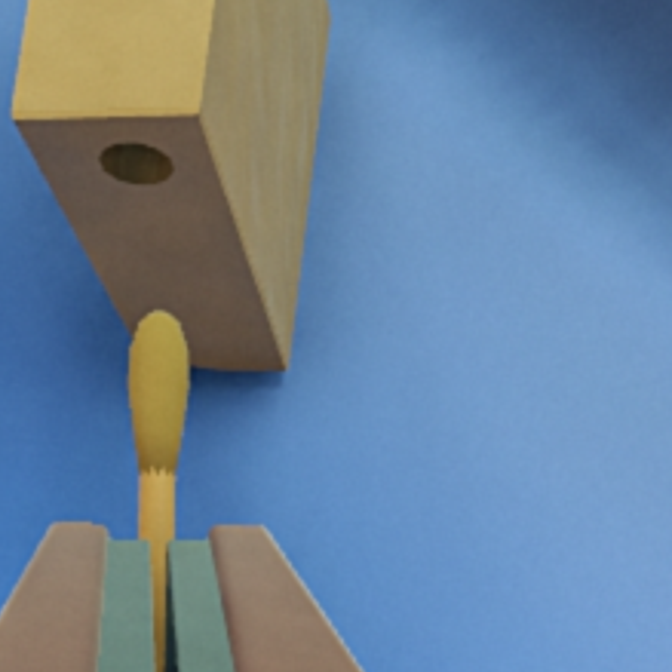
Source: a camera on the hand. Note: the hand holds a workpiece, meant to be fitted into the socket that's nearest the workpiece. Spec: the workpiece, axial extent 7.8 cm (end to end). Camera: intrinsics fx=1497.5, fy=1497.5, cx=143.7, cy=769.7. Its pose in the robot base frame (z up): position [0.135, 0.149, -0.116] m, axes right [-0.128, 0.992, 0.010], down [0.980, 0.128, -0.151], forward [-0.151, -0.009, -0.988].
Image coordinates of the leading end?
x=159, y=314
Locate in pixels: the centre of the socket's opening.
x=136, y=164
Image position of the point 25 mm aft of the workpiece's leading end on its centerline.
x=155, y=621
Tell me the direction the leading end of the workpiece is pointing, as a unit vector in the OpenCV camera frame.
[0.01, -0.99, 0.15]
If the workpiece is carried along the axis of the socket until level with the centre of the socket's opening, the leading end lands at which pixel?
x=180, y=158
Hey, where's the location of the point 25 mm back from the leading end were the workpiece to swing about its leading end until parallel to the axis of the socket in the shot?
x=118, y=618
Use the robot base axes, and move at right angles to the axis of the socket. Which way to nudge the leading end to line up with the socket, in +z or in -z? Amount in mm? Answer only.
-z, 2 mm
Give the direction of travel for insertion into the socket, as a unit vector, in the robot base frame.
[-1.00, 0.00, 0.00]
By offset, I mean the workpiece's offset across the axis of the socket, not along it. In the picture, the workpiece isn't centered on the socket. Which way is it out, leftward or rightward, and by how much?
Rightward, 3 mm
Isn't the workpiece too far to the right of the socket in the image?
Yes
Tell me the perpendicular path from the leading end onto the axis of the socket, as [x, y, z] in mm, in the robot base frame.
[0.0, -3.6, -1.6]
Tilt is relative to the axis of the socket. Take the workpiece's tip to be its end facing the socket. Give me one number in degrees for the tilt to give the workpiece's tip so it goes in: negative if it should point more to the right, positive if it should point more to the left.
-7°
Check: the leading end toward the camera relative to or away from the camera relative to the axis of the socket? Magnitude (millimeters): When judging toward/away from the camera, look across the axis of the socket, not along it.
Toward, 2 mm
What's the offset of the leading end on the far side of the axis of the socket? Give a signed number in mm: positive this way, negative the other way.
-2
